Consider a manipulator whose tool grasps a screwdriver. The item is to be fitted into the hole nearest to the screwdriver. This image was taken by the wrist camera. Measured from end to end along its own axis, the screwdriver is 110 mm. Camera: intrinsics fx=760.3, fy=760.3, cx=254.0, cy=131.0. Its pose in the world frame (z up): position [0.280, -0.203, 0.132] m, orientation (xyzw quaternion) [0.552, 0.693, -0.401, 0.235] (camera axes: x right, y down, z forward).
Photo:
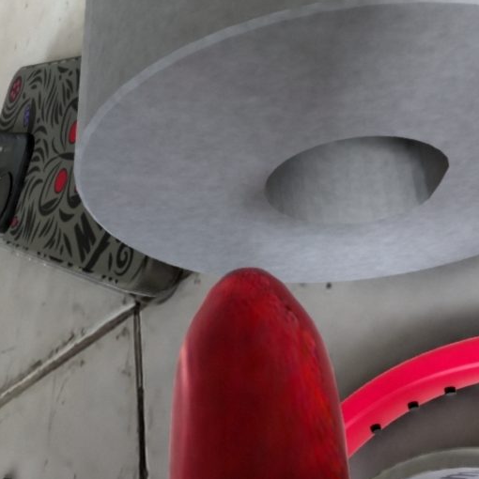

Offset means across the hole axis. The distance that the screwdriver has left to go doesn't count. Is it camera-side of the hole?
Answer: Yes.

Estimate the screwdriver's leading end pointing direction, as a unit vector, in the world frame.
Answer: [-0.83, -0.56, -0.02]

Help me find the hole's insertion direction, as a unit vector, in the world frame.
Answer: [-0.85, -0.52, 0.00]

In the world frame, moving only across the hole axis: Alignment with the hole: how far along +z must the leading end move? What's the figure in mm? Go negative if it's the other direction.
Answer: -12.5

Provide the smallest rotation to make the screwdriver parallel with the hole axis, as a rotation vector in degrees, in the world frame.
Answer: [-1, 1, -2]

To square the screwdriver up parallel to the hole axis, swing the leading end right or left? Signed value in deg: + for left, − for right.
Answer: -1

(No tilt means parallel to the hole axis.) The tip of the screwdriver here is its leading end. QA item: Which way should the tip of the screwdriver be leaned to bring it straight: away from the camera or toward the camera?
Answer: The tip should be leaned 3° toward the camera.

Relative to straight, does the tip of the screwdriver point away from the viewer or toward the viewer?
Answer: away
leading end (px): [246, 274]
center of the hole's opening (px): [357, 184]
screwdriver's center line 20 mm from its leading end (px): [257, 436]
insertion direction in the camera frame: [-0.06, -0.85, 0.53]
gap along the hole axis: 12.3 mm
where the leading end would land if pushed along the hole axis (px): [241, 190]
